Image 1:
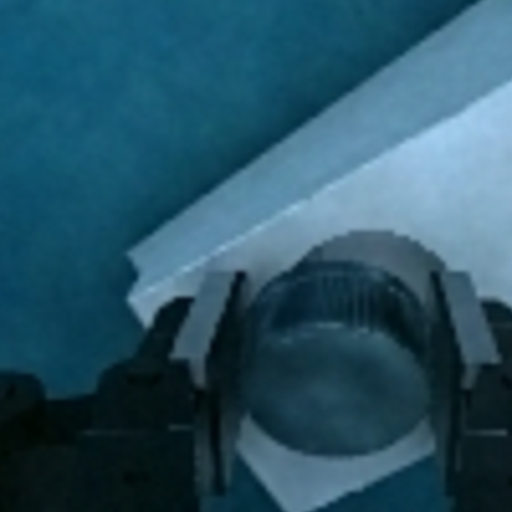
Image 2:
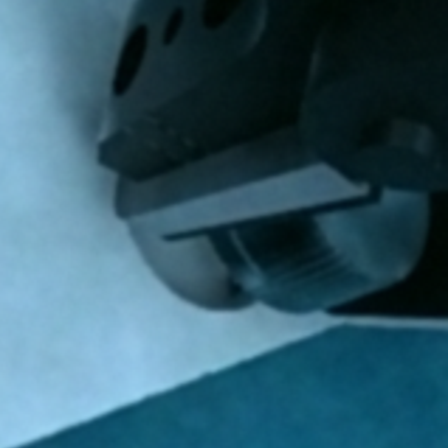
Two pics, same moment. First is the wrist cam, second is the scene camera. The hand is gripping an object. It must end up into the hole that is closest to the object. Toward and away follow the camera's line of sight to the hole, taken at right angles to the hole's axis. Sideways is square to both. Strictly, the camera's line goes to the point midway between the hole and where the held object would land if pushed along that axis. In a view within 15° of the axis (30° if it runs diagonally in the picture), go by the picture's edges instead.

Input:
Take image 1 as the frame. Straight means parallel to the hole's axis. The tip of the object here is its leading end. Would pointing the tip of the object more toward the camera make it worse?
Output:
Yes

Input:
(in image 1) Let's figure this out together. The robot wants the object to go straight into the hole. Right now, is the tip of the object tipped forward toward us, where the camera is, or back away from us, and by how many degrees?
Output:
Forward toward us, 14 degrees.

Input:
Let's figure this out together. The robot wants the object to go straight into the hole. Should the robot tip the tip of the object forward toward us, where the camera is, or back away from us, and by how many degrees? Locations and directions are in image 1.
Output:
Back away from us, 14 degrees.

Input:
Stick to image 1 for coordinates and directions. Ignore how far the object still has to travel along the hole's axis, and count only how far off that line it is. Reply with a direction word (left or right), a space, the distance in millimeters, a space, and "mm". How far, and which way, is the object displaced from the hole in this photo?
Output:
left 5.6 mm

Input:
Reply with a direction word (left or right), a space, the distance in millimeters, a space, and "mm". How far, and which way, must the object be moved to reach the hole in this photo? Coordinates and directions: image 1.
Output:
right 5.6 mm

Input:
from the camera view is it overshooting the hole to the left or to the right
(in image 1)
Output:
to the left
